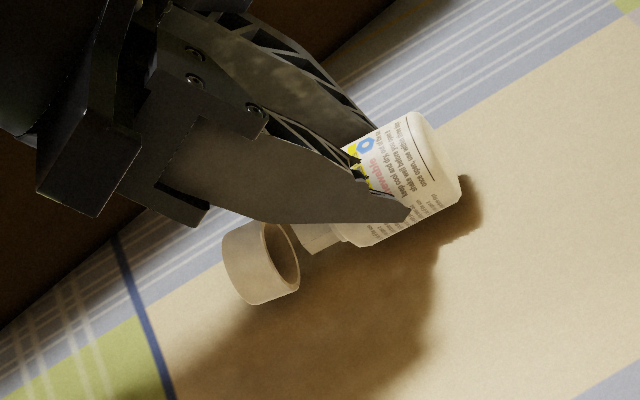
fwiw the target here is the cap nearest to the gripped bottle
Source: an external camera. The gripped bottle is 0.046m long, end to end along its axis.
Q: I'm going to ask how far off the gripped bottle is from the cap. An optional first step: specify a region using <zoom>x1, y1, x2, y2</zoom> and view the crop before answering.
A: <zoom>180, 70, 460, 350</zoom>
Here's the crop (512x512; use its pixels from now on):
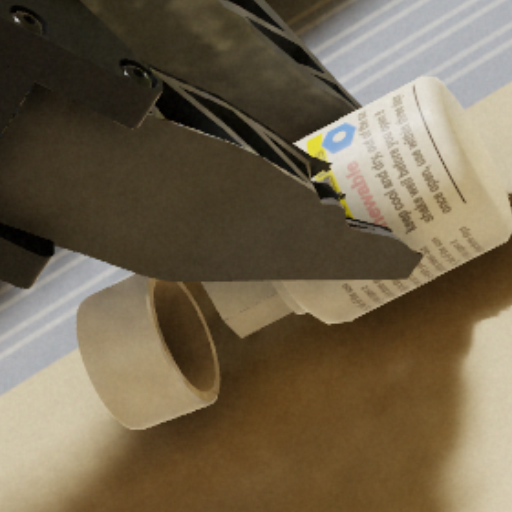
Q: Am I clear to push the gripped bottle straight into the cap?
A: No. Tilt the gripped bottle's back end 5° down in the image and 6° toward the camera, pivoting on its leading end. Move the gripped bottle 4.8 mm down in the image and 6.3 mm toward the camera. Then slide it straight in.
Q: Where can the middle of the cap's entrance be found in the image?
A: [184, 334]
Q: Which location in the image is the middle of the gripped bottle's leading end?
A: [217, 286]
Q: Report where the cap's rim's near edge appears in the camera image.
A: [165, 342]
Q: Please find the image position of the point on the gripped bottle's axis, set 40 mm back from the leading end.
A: [443, 169]
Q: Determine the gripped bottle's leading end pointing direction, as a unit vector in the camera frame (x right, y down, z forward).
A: [-0.87, 0.45, 0.20]
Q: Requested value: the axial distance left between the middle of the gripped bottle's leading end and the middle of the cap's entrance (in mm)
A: 5.7 mm
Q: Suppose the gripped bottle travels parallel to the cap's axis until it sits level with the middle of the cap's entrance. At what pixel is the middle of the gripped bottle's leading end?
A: [185, 300]
